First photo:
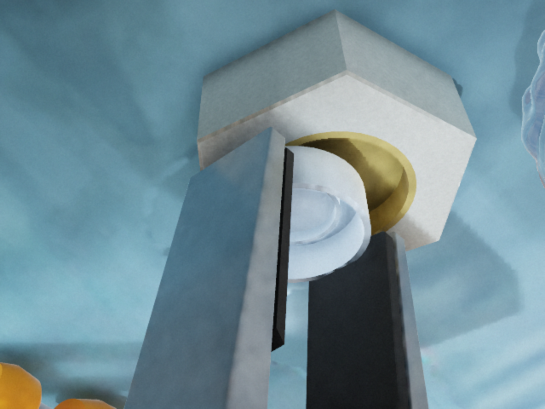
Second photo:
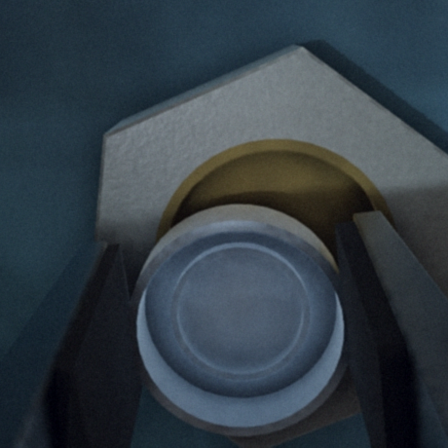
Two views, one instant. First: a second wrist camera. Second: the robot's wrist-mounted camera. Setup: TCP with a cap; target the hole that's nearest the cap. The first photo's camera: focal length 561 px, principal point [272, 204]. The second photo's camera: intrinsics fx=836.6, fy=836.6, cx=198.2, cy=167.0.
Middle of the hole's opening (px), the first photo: [330, 196]
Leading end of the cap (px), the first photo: [291, 198]
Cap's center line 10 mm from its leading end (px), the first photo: [292, 230]
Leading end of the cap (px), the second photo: [240, 304]
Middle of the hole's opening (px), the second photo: [276, 260]
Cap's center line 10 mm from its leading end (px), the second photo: [239, 325]
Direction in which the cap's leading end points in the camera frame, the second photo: [0.06, -0.17, 0.98]
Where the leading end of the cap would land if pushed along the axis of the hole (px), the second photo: [240, 302]
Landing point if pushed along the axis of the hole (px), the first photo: [291, 195]
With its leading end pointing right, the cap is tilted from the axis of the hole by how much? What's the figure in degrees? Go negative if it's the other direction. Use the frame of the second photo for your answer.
1
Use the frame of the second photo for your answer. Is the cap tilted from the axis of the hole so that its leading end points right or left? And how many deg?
Right, 1 degree
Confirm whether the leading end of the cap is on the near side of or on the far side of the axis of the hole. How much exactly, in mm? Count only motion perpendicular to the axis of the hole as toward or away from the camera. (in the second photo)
Far side, 6.7 mm
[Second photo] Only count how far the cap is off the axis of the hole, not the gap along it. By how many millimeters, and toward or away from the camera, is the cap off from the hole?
6.7 mm away from the camera.
